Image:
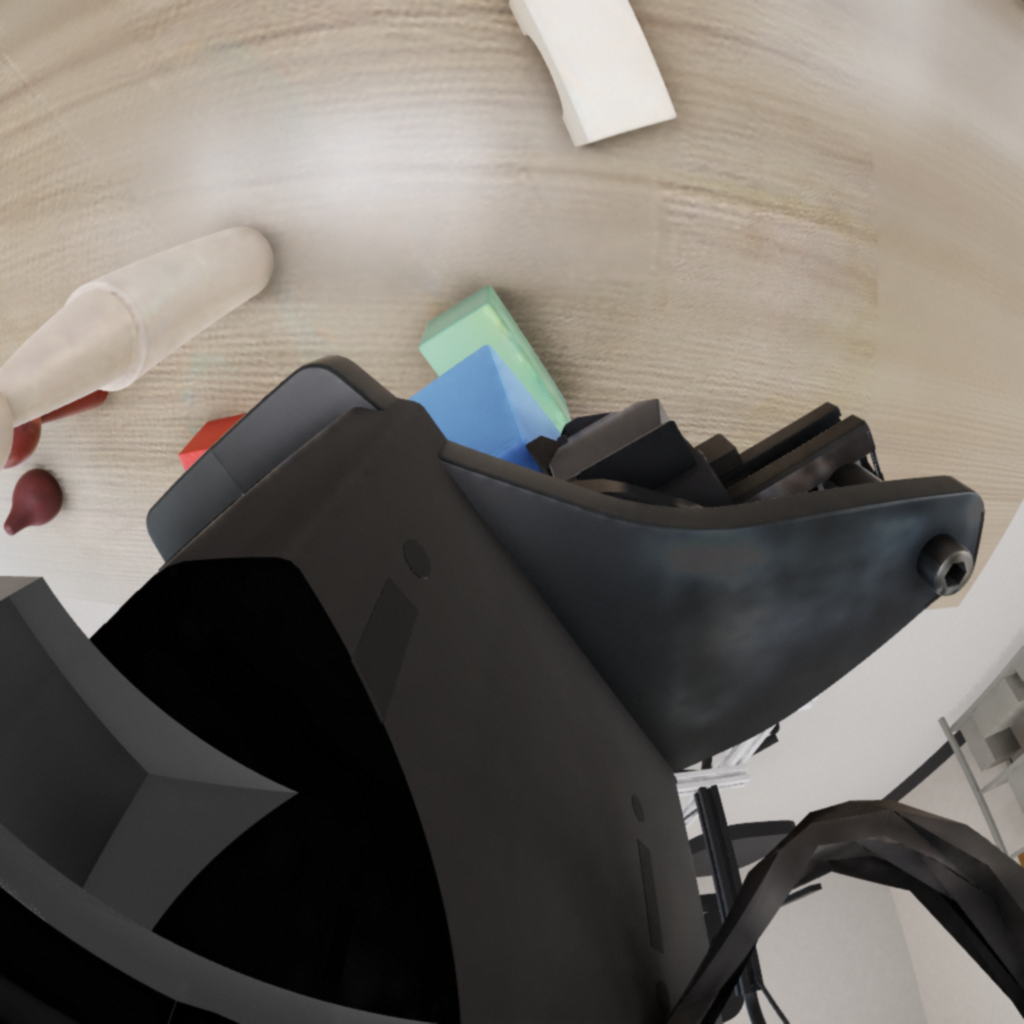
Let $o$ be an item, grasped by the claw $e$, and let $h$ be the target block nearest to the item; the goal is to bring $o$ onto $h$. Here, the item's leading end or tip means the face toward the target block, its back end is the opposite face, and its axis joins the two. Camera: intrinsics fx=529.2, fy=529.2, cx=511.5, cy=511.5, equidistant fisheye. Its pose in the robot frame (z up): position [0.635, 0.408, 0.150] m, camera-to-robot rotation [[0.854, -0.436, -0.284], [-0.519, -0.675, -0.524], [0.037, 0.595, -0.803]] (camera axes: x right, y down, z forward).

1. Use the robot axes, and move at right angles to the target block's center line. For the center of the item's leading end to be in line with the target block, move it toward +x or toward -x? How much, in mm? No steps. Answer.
8 mm -x

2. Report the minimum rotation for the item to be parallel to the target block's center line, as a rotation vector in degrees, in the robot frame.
[-12, -3, 0]

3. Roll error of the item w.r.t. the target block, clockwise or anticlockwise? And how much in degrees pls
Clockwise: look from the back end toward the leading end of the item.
1° anticlockwise

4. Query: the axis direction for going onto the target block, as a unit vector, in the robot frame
[0.00, 0.00, -1.00]

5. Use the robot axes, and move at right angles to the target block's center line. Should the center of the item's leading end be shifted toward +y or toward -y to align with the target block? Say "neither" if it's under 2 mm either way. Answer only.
-y

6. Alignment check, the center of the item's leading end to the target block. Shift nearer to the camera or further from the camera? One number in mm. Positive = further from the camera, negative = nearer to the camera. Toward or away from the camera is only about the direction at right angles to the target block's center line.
13

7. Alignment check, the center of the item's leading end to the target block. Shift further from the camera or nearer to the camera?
Further

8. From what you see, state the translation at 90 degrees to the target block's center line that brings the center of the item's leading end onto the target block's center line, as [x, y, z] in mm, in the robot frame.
[-8.4, -10.4, 0.0]

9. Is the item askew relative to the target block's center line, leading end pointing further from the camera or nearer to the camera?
Nearer

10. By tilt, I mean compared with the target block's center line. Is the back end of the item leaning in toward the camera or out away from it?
away

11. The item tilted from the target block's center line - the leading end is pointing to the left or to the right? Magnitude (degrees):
9° left
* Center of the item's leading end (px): (513, 472)
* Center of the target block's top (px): (499, 392)
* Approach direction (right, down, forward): [-0.04, -0.59, 0.80]
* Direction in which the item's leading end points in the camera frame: [-0.20, -0.70, 0.69]
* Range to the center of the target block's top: 18.3 cm
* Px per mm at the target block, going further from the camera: 2.7

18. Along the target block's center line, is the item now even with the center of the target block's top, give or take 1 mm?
No
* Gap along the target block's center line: 73 mm
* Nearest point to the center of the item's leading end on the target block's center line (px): (505, 522)
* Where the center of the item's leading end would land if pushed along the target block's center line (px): (504, 355)
